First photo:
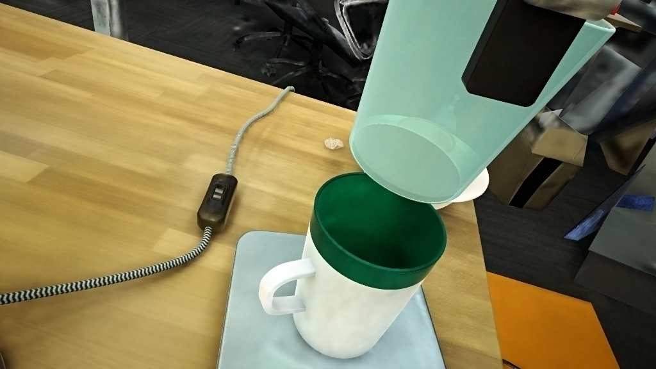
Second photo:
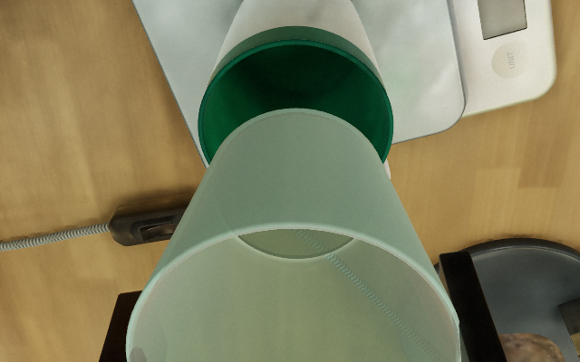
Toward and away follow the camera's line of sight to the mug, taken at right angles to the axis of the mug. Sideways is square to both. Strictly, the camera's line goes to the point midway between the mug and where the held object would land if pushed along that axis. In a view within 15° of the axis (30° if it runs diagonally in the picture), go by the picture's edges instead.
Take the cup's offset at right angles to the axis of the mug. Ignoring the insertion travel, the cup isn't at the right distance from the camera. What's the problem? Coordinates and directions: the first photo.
It's too close to the camera.
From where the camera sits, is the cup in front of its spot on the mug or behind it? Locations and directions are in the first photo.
in front
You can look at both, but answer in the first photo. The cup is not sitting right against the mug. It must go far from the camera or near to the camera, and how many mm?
Far from the camera, by 0.6 mm.
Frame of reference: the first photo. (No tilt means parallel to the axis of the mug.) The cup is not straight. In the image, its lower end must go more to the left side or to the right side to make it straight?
right
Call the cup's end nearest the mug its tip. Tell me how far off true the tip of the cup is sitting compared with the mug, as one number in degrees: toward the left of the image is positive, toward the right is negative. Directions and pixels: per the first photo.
5°
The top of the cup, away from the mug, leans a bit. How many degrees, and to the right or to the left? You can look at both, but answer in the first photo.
5° to the right
